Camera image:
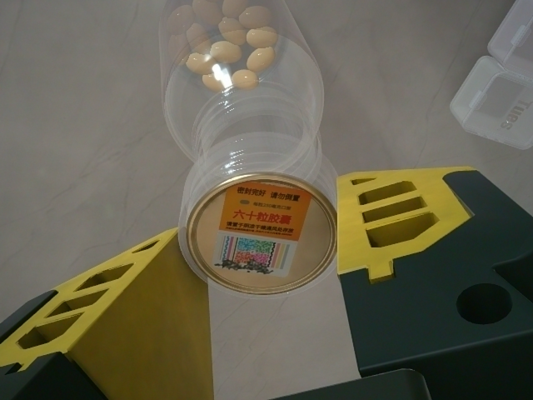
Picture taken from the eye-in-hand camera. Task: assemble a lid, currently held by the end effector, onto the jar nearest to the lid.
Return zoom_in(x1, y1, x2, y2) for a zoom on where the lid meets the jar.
zoom_in(150, 50, 380, 280)
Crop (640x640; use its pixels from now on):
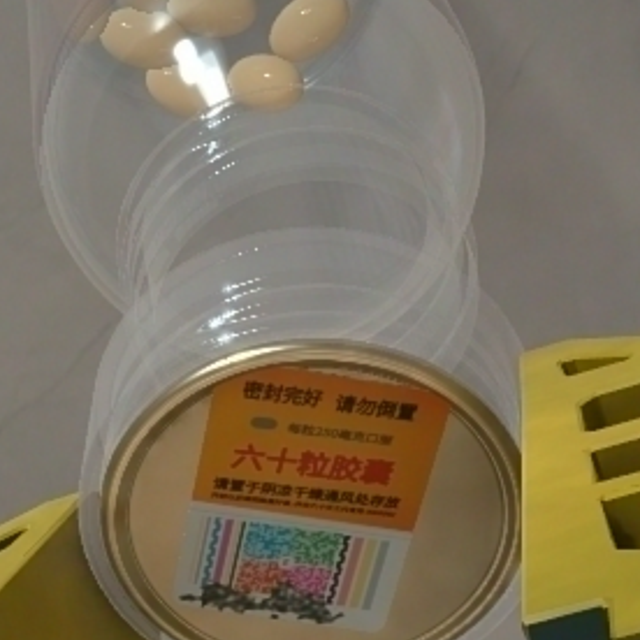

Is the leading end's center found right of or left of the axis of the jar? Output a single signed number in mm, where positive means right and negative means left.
-2.0

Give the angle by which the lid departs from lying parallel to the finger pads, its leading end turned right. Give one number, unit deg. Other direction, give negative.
-1

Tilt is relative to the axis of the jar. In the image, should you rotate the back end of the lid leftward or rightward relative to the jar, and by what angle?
Rightward, 7°

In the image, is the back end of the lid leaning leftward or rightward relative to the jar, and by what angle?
Leftward, 7°

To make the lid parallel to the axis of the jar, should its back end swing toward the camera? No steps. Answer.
no

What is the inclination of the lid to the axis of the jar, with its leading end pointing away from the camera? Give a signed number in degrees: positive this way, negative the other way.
5

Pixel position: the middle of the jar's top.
(310, 317)

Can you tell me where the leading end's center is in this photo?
(314, 420)

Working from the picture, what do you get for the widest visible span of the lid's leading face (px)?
440 px

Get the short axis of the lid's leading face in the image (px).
360 px

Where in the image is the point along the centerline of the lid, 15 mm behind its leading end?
(316, 527)

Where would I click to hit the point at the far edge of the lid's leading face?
(356, 584)

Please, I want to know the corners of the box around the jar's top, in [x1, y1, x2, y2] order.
[136, 165, 480, 453]

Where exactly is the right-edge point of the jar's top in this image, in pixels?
(479, 273)

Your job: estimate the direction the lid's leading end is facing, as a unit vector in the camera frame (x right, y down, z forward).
[-0.02, -0.57, 0.82]

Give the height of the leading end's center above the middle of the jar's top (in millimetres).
15.5 mm

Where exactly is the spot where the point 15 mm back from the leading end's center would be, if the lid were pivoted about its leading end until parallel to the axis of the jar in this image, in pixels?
(343, 533)

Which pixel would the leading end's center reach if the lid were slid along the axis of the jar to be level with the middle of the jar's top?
(289, 320)
